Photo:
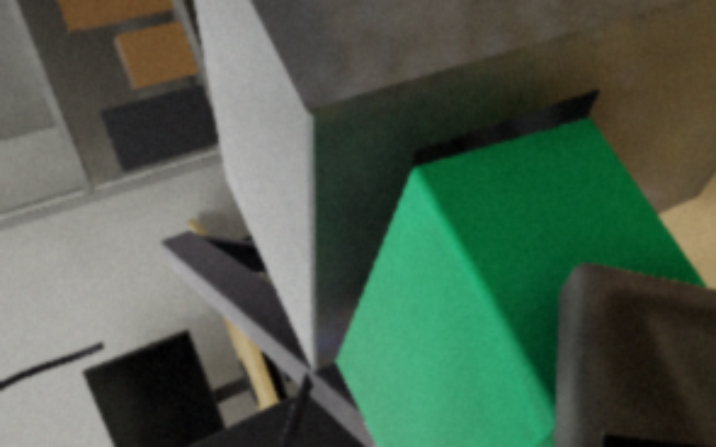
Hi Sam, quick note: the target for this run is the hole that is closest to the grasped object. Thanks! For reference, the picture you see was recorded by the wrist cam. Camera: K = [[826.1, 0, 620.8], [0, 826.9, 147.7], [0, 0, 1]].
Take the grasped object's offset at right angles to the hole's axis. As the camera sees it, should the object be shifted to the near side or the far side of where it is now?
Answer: the far side
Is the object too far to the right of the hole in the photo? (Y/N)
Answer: N
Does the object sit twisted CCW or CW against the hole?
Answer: It sits twisted 9° CW.
